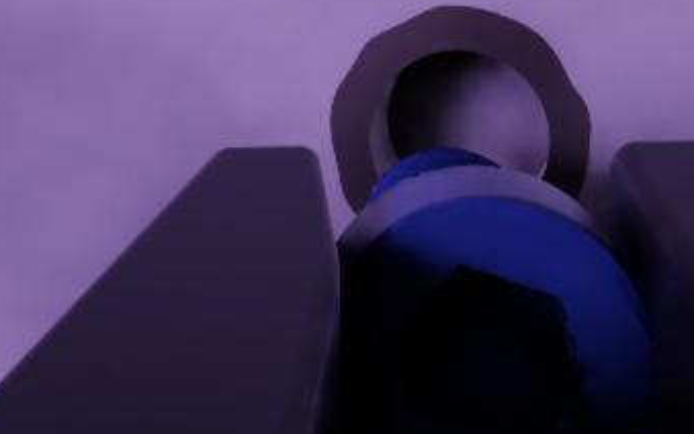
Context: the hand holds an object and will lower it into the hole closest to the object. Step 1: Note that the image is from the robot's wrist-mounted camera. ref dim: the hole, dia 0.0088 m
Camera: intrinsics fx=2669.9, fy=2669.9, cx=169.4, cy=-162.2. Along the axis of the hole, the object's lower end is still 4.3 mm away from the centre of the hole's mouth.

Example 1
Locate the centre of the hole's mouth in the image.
(459, 139)
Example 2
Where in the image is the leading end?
(445, 231)
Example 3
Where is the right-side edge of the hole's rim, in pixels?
(550, 141)
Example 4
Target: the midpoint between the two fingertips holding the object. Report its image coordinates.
(431, 269)
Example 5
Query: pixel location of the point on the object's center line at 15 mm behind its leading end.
(464, 287)
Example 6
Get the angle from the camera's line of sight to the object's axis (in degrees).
9.4 degrees
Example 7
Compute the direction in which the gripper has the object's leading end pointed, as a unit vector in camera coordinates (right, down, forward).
[0.05, -0.01, 1.00]
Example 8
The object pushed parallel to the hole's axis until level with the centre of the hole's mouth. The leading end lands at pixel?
(451, 218)
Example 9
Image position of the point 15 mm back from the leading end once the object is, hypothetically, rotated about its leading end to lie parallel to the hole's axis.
(419, 281)
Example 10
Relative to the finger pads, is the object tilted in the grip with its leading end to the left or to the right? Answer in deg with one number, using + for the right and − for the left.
+2.8
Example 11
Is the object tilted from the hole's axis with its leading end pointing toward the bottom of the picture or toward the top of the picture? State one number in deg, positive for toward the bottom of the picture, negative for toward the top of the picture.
-0.8
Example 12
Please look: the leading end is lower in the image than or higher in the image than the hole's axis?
lower
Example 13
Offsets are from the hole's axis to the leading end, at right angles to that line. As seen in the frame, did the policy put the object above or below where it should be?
Below
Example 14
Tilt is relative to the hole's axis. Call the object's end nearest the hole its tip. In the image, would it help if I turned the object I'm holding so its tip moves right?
Yes
